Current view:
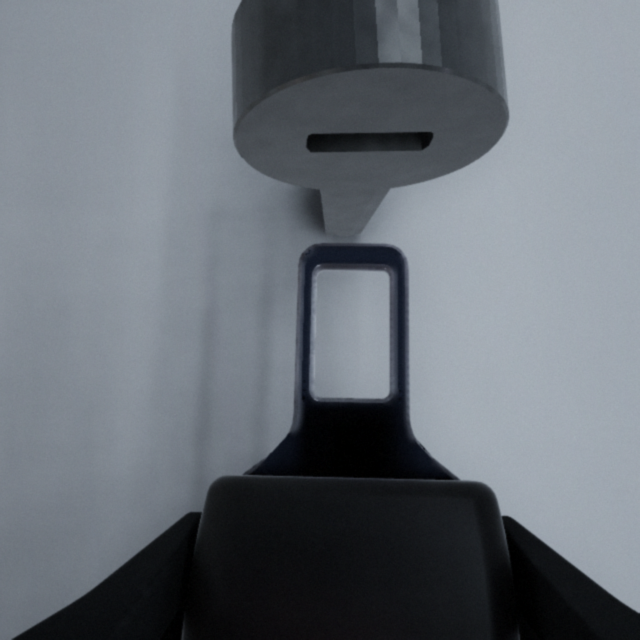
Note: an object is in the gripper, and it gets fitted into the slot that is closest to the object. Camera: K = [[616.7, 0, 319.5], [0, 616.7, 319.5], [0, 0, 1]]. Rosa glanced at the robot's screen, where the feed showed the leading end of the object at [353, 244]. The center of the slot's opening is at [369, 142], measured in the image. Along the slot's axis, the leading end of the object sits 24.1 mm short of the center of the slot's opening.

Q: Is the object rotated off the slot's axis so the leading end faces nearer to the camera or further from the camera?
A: further

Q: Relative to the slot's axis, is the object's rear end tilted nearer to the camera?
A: yes
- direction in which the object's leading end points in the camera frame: [0.02, -0.98, 0.21]

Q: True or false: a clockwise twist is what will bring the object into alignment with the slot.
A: True

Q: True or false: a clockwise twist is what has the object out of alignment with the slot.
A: False
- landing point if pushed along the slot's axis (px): [347, 120]

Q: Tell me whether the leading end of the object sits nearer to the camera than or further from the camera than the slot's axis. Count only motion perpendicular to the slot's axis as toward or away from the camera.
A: nearer

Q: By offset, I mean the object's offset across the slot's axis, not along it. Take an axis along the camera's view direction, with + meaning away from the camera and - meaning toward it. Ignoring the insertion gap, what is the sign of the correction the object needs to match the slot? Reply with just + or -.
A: +

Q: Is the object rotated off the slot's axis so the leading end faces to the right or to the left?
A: right

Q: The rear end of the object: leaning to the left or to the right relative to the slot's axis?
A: left
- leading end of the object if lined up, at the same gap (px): [375, 257]
